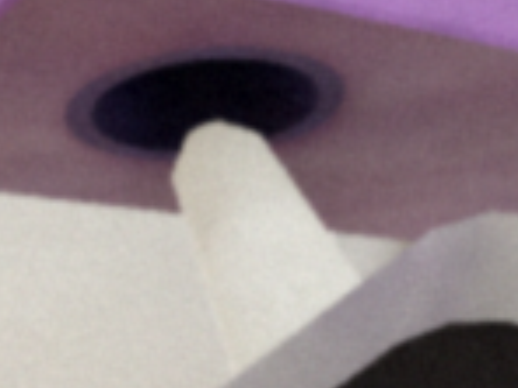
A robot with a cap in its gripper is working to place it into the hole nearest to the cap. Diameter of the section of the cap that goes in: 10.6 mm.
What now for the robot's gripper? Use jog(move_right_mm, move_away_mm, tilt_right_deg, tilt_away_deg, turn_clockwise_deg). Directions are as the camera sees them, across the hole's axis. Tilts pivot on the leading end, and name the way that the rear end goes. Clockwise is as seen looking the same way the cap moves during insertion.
jog(0.3, 0.3, -18, 4, 0)
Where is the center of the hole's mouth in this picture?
(206, 107)
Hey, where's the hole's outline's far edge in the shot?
(211, 149)
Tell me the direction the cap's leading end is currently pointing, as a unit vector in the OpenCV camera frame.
[-0.43, -0.87, 0.23]
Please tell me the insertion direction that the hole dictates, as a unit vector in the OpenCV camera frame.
[-0.14, -0.97, 0.20]
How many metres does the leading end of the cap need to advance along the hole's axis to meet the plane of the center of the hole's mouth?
0.0020 m
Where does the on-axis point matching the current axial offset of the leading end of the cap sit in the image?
(209, 136)
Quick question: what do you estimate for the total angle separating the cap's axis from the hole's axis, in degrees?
18
